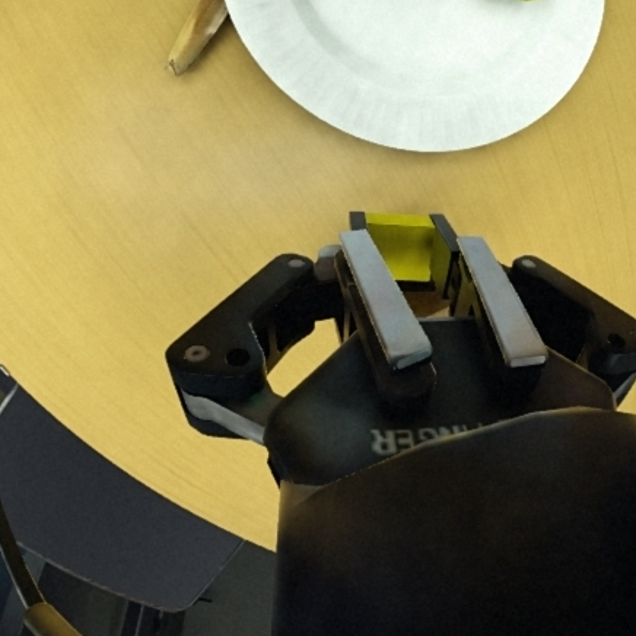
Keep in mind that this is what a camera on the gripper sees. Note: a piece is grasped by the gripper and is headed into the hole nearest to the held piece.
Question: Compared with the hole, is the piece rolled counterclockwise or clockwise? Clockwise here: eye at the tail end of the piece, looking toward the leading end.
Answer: Clockwise
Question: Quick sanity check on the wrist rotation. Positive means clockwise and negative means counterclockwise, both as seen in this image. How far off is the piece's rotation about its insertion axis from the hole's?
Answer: 6°
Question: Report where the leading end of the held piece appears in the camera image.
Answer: x=393, y=273
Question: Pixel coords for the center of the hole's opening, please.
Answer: x=406, y=283
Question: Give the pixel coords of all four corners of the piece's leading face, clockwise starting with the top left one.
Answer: x=359, y=264, x=426, y=268, x=429, y=282, x=358, y=278
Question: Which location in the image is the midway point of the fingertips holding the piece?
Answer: x=394, y=232
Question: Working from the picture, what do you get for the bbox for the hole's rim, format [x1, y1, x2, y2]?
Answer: [370, 275, 444, 292]
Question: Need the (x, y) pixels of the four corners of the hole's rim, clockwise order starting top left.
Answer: x=370, y=275, x=437, y=275, x=444, y=290, x=373, y=292
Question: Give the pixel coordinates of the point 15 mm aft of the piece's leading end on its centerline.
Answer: x=396, y=244
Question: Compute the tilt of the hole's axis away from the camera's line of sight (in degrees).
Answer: 57
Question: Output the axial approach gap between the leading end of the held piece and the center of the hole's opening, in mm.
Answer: 5.4
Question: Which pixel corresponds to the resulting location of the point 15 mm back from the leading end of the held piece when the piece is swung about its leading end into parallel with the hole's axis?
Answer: x=396, y=244
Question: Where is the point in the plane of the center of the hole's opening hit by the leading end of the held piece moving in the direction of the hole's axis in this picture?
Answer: x=392, y=283
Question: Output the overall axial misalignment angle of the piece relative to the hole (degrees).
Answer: 1
